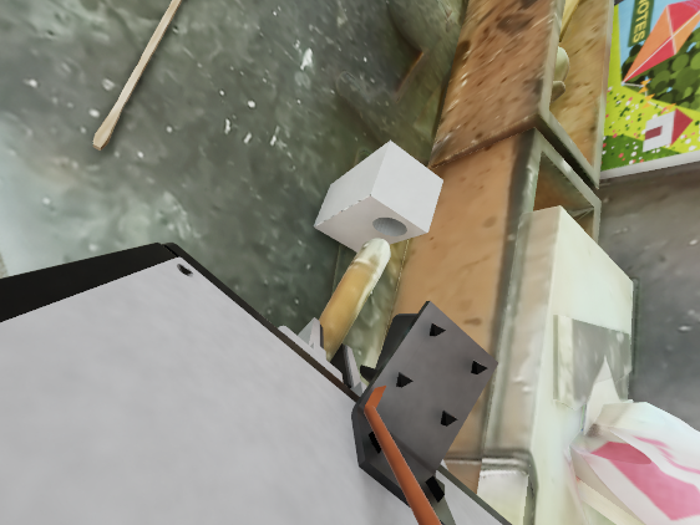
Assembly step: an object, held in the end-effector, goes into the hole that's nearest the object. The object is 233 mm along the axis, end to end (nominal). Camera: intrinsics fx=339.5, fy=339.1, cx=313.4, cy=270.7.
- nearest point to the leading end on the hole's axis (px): (382, 249)
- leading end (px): (381, 243)
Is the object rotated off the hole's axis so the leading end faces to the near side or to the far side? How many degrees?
far side, 2 deg
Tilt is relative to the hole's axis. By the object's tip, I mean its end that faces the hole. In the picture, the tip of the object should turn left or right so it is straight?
left
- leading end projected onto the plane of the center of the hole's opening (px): (388, 220)
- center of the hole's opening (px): (389, 227)
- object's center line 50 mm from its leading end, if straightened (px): (356, 317)
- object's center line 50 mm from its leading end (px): (342, 310)
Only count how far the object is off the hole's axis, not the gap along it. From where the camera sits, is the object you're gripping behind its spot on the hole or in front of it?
In front
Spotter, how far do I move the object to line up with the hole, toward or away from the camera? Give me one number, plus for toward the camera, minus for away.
-8.3 mm
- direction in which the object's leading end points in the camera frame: [0.50, -0.81, 0.30]
